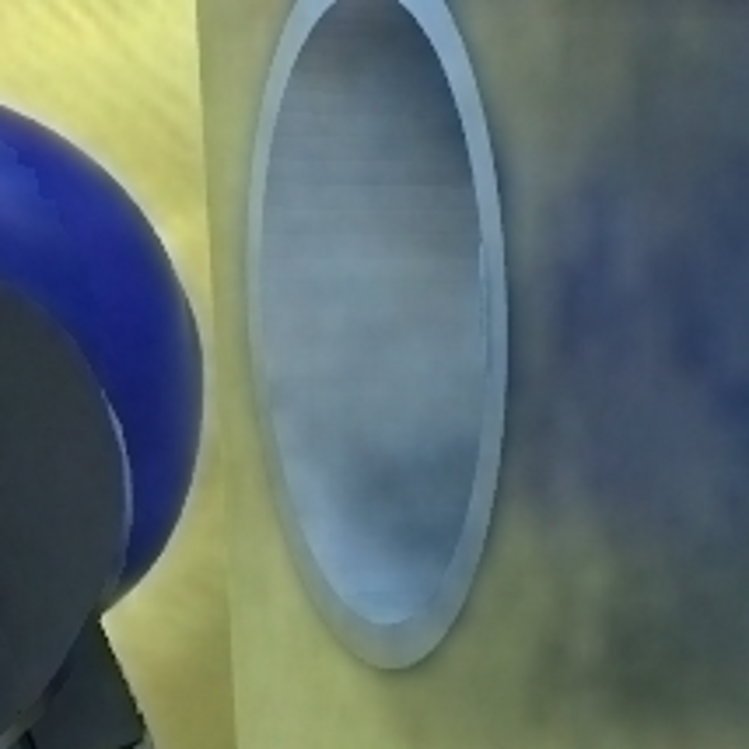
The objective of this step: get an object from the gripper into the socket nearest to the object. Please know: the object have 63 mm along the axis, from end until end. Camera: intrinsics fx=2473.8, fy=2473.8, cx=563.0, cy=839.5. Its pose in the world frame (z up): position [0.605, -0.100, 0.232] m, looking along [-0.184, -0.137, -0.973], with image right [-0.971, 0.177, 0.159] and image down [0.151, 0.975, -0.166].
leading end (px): [187, 298]
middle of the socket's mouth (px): [363, 314]
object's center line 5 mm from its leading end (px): [115, 321]
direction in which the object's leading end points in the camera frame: [0.95, -0.30, 0.01]
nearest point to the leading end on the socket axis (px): [229, 314]
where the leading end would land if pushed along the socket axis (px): [317, 298]
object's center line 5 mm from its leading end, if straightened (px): [114, 298]

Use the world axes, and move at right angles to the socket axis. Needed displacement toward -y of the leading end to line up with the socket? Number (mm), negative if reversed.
-4.0

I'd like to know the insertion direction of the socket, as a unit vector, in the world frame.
[-0.96, 0.00, -0.28]

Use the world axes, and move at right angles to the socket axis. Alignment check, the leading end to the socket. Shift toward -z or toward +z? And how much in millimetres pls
+z, 6.6 mm

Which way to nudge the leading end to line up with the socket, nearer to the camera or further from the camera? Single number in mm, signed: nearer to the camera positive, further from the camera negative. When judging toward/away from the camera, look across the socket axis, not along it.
7.9

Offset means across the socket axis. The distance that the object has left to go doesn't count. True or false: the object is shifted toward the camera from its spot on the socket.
False

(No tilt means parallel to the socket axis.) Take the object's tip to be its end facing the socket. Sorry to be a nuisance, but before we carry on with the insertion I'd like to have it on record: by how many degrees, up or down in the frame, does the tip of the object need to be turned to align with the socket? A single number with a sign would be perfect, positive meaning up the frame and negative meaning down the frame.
-17°

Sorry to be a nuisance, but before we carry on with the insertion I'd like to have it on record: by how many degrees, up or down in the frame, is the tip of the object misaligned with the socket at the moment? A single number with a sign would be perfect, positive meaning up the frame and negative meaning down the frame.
+17°

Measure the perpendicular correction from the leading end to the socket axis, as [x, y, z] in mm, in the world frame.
[-1.9, 4.0, 6.6]

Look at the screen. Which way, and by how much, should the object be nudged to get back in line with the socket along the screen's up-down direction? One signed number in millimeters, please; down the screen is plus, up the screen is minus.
+1.0 mm

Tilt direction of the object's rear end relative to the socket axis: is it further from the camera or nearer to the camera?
further
